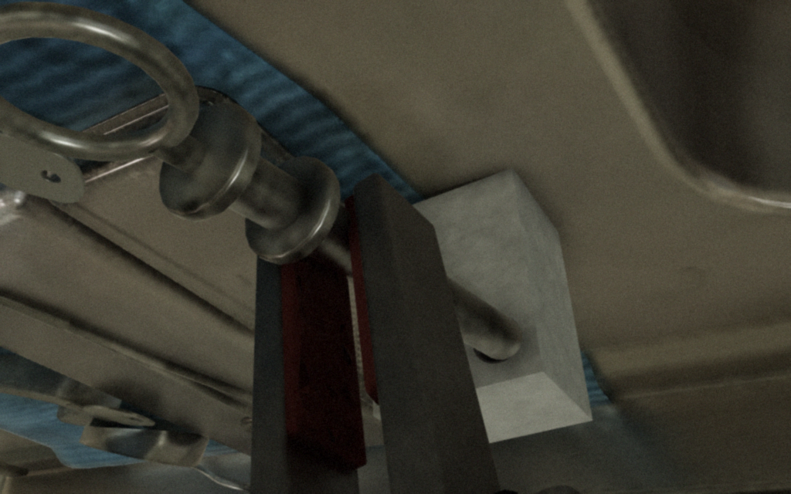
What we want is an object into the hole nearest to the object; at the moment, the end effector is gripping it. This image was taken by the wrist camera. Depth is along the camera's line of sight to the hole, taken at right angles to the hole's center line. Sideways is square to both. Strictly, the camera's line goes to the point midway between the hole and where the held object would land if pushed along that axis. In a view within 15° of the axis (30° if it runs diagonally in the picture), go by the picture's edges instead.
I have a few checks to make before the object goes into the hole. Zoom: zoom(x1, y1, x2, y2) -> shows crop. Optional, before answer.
zoom(410, 240, 570, 400)
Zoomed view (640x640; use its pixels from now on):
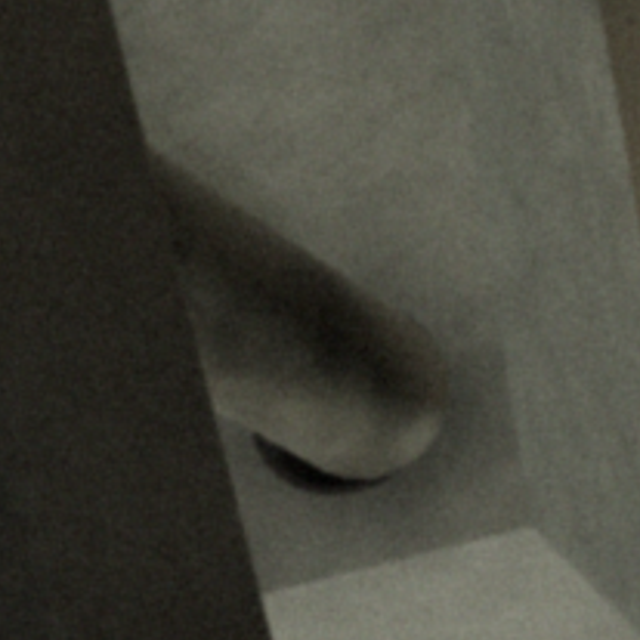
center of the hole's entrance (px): [346, 398]
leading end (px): [381, 403]
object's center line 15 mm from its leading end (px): [255, 328]
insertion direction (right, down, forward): [0.49, 0.47, 0.73]
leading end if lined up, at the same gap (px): [313, 366]
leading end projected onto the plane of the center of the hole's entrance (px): [413, 434]

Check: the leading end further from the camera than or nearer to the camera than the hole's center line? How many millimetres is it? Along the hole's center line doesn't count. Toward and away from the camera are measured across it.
5 mm nearer

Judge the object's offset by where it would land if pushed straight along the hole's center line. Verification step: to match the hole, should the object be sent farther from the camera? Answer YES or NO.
YES

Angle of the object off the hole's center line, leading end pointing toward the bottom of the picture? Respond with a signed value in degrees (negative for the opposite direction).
-7

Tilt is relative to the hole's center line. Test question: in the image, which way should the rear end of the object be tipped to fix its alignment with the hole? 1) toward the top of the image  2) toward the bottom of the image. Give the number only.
1
